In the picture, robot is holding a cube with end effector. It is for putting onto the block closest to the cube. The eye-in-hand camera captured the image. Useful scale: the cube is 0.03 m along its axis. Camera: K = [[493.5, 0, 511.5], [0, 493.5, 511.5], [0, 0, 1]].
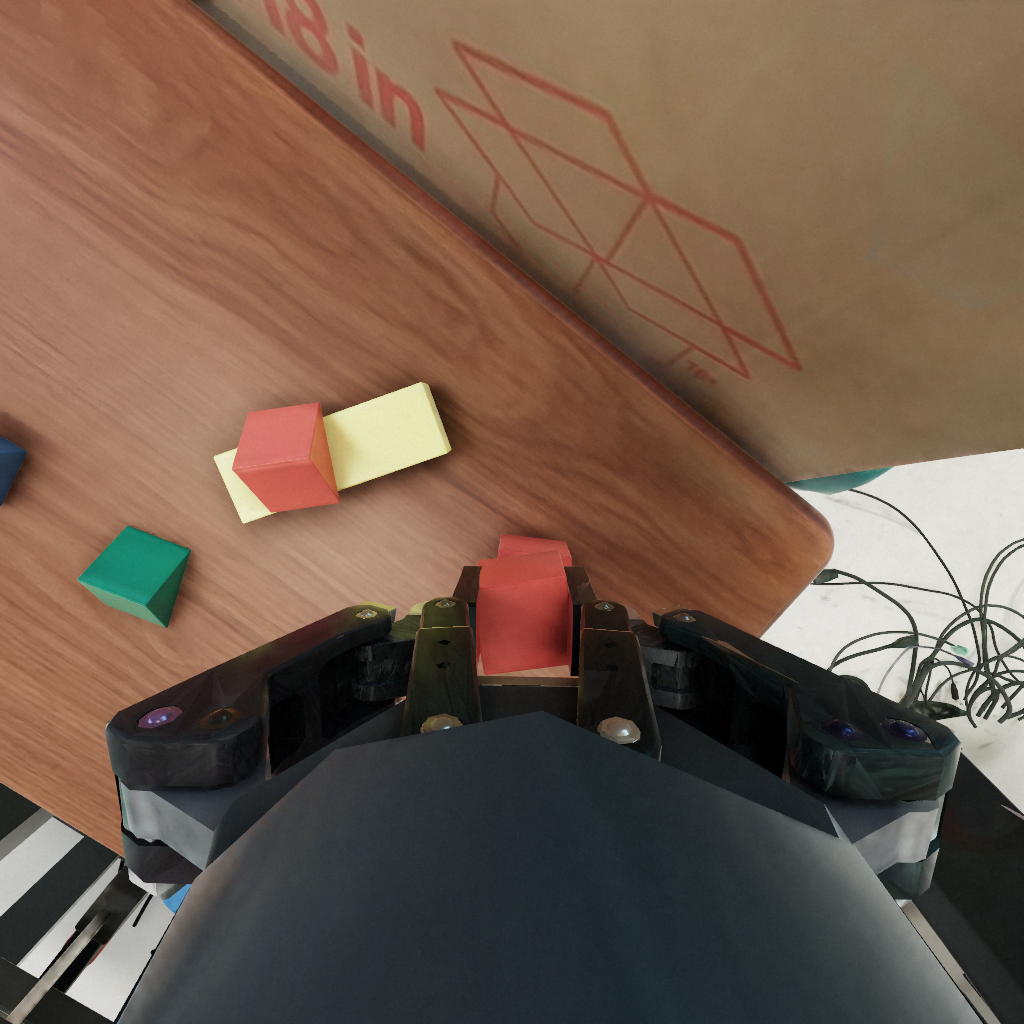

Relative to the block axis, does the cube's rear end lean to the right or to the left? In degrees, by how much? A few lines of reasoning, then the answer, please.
Leading end at (524, 592)
30 mm back along its center line: (524, 627)
If it were straight, that would be at (525, 626)
The difference has a component of 0.2 px to the left
At about 3.31 px/mm, that's 0.2 / 3.31 = 0.1 mm
Its rear end leans asin(0.1 / 30) = 0° that way
So: 0°
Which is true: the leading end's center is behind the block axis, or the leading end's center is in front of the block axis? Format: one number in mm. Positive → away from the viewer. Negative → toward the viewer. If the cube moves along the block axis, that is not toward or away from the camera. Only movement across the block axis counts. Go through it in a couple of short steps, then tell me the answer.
Leading end at (524, 592), block at (530, 591)
Gap along the axis ≈ 10.9 mm
Pushed straight on, it lands at (523, 583)
Its miss has a component of 8.2 px toward the viewer
Scale that way ≈ 2.49 px/mm
Offset = 8.2 / 2.49 = 3.3 mm
So: -3.3
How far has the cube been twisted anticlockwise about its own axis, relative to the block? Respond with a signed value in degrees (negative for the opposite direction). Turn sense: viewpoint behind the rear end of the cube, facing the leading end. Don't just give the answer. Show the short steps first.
Across its leading end, its midline runs from (483, 598) to (564, 587)
Matched to the block, that would run from (483, 587) to (564, 597)
So it's rolled about 15° anticlockwise
So: 15
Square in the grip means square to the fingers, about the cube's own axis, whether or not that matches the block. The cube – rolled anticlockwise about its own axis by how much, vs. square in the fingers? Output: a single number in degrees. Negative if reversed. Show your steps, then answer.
Across its leading end, its midline runs from (483, 598) to (564, 587)
Square in the fingers, that would run from (483, 592) to (564, 593)
So it's rolled about 9° anticlockwise
So: 9
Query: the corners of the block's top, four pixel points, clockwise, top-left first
(497, 549), (573, 558), (562, 631), (488, 622)
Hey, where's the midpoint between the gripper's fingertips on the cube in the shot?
(523, 593)
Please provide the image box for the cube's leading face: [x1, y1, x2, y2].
[477, 549, 569, 634]
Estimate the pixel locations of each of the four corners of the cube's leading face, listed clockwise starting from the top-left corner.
(477, 560), (559, 549), (569, 624), (489, 634)
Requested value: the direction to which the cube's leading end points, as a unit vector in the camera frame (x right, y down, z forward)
[0.01, -0.19, 0.98]
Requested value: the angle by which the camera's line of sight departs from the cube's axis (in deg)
20
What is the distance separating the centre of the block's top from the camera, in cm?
19.2 cm
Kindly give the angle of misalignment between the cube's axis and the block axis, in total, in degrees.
1
